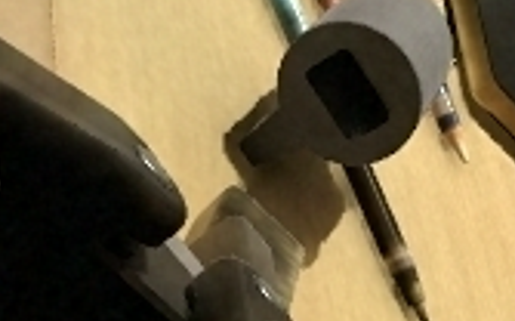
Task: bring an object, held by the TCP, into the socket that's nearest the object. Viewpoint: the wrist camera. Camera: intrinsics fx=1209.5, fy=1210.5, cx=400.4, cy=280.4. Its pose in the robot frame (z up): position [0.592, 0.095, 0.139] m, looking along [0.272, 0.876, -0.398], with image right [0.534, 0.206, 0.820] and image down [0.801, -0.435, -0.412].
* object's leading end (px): [251, 234]
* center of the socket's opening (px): [347, 95]
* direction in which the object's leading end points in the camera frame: [0.03, -0.39, 0.92]
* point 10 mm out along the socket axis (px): [337, 108]
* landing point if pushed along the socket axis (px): [358, 96]

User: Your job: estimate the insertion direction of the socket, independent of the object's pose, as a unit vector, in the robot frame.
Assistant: [0.00, 1.00, 0.00]

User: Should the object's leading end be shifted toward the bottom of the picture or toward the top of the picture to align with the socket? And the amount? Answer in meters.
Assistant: up, 0.0001 m

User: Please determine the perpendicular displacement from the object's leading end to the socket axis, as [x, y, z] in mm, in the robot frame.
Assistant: [-1.6, 0.0, -2.2]

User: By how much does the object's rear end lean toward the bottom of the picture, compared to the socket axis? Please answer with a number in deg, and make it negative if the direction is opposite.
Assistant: -3

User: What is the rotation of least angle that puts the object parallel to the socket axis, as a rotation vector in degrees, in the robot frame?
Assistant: [10, 0, -3]

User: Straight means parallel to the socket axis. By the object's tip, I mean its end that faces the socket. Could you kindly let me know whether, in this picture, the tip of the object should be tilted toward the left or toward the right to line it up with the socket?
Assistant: The tip should be tilted toward the right.

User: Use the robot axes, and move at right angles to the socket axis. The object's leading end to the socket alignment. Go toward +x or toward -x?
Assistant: -x

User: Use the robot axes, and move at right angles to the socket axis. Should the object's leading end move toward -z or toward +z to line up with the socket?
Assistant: -z

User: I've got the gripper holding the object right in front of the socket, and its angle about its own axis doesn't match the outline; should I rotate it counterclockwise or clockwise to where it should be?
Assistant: Rotate it 11° clockwise.
